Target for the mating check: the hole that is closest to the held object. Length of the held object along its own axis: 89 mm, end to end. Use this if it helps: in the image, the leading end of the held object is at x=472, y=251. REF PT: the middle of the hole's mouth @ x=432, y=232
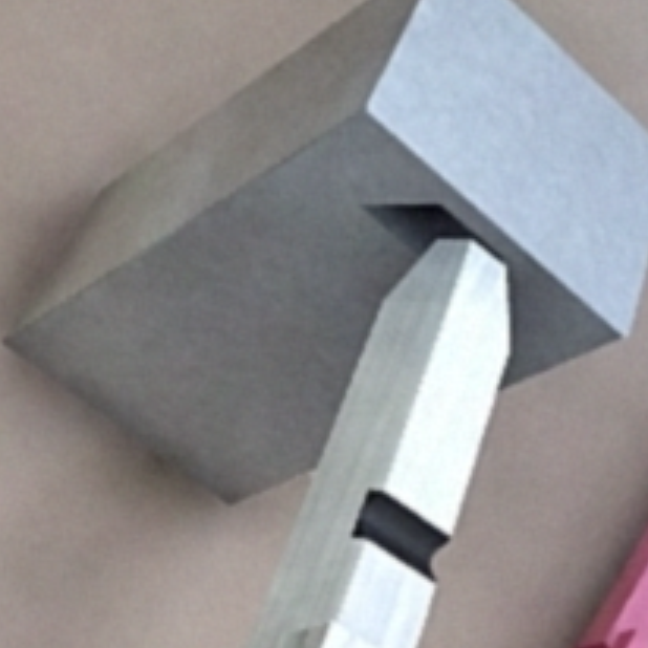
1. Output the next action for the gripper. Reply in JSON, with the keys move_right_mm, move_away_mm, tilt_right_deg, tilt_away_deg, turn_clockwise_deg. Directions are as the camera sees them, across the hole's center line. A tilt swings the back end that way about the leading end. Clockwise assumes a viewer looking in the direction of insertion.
{"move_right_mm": -5.8, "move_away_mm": 1.8, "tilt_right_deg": -1, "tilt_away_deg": -3, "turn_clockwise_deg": 0}
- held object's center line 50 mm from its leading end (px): x=346, y=609
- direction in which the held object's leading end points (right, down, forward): [0.23, -0.70, 0.68]
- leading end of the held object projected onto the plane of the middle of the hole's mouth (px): x=476, y=240
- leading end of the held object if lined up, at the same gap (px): x=427, y=244
